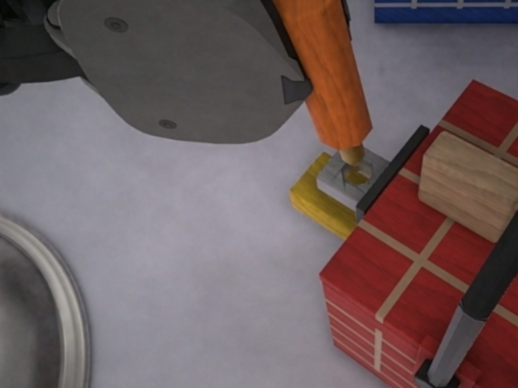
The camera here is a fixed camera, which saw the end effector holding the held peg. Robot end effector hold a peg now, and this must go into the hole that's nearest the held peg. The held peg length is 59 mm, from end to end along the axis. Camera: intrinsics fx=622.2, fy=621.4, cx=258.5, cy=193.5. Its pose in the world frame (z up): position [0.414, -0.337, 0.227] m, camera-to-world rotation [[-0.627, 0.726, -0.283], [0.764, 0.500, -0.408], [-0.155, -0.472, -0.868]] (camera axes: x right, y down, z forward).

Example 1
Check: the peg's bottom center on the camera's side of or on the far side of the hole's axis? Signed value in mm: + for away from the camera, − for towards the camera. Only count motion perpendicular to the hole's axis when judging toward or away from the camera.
-4

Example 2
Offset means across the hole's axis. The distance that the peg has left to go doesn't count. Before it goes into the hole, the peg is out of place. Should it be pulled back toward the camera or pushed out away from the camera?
Pushed out

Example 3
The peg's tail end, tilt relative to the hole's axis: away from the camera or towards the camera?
Away

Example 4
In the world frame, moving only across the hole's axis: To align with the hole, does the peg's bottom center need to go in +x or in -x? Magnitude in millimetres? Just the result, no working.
3 mm -x

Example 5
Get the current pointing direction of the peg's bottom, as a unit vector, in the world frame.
[-0.06, 0.14, -0.99]

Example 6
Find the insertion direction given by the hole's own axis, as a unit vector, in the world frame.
[0.00, 0.00, -1.00]

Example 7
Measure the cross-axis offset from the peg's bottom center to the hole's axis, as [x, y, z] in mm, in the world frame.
[-3.1, -1.9, 0.0]

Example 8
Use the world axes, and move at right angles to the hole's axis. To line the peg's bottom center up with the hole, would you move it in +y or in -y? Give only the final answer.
-y
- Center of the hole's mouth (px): (357, 171)
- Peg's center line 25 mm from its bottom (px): (337, 104)
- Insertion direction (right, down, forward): [0.15, 0.47, 0.87]
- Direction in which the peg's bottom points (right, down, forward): [0.30, 0.49, 0.82]
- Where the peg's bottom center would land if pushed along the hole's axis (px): (356, 183)
